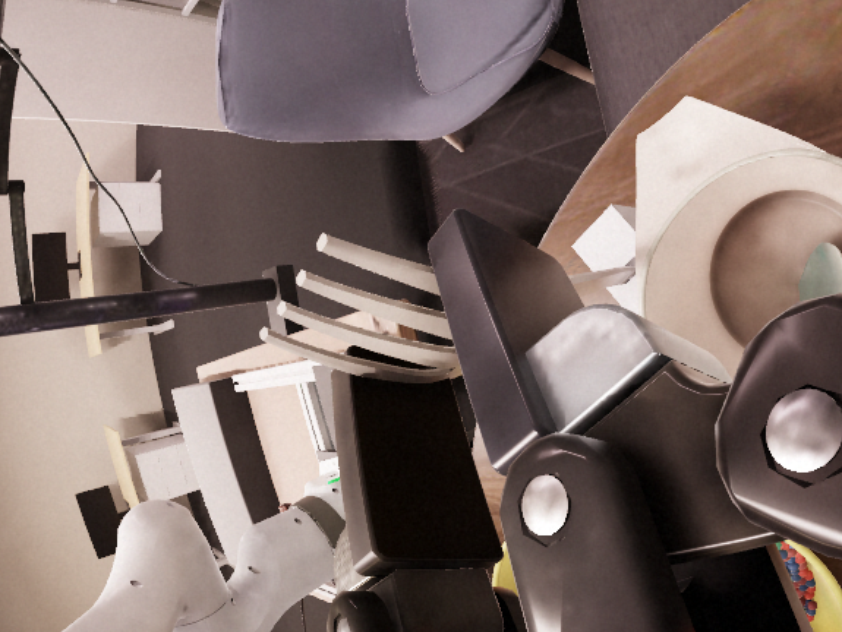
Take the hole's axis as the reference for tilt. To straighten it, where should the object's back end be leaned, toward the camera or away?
It should be leaned away from the camera.

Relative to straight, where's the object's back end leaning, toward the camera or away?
It's leaning toward the camera.

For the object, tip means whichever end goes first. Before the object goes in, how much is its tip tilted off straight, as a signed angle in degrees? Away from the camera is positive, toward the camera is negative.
+8°

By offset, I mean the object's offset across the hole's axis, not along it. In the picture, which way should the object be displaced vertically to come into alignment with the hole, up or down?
Up

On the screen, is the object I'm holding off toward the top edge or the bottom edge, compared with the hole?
bottom
